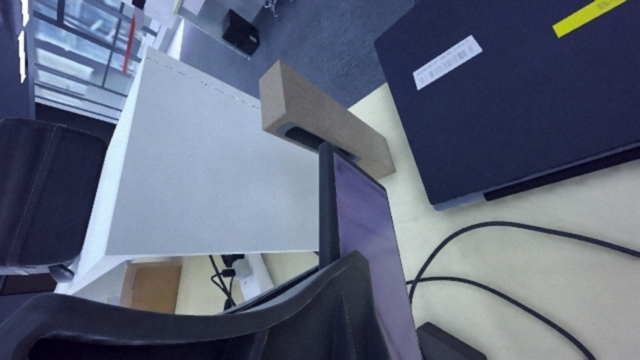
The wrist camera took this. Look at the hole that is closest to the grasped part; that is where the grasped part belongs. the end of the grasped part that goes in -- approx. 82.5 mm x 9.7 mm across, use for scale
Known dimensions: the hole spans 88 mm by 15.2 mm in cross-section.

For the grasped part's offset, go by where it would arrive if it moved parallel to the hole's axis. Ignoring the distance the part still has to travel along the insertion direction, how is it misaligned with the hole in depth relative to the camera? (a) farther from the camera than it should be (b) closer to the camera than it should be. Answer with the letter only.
b
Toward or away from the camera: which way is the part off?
Toward the camera
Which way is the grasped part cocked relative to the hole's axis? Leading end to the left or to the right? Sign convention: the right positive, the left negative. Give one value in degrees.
6
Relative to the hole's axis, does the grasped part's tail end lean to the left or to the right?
left
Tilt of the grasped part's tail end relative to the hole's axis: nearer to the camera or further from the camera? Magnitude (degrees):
nearer, 15 deg
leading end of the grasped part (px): (355, 168)
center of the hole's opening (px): (325, 147)
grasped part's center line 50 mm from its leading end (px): (363, 224)
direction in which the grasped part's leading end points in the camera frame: [-0.01, -0.80, 0.60]
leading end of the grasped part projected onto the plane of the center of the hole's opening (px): (348, 136)
